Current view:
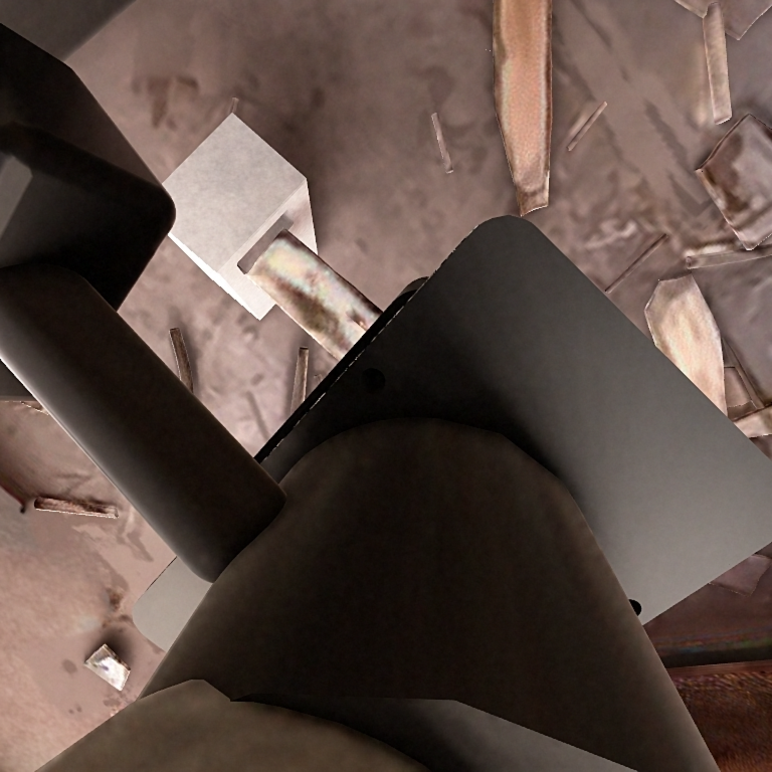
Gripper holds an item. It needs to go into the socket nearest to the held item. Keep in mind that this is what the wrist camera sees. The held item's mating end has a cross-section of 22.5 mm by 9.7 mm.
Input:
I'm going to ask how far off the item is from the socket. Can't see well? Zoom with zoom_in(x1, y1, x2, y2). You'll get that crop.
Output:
zoom_in(180, 160, 370, 350)
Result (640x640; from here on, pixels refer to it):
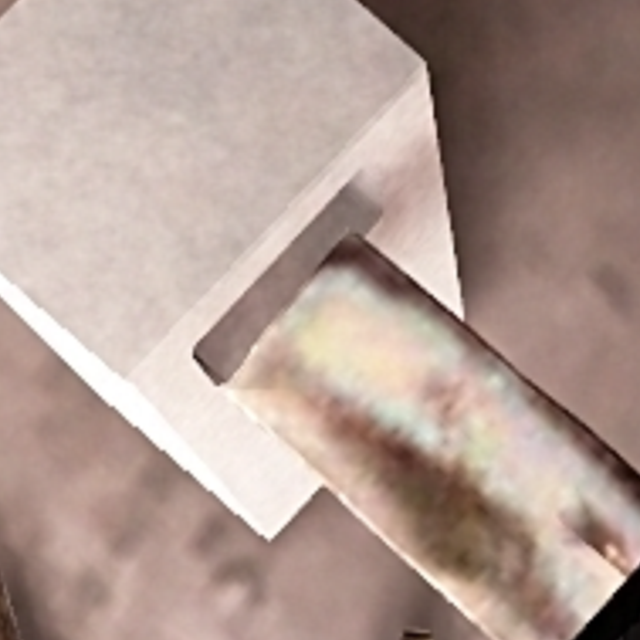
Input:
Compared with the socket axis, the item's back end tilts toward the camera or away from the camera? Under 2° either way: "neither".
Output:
away
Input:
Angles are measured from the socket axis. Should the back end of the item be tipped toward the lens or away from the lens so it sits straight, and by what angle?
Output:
Toward the lens, 2.9°
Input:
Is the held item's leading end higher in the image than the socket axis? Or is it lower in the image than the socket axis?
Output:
lower
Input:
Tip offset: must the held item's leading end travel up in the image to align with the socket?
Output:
yes
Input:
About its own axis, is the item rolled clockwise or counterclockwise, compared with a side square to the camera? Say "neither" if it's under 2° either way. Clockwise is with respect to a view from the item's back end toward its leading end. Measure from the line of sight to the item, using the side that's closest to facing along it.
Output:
clockwise
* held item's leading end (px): (288, 311)
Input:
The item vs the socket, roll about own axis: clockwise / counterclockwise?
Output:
counterclockwise
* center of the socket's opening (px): (293, 278)
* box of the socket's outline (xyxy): [188, 154, 386, 392]
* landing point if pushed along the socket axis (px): (274, 299)
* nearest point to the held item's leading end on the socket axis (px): (306, 290)
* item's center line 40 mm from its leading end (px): (580, 563)
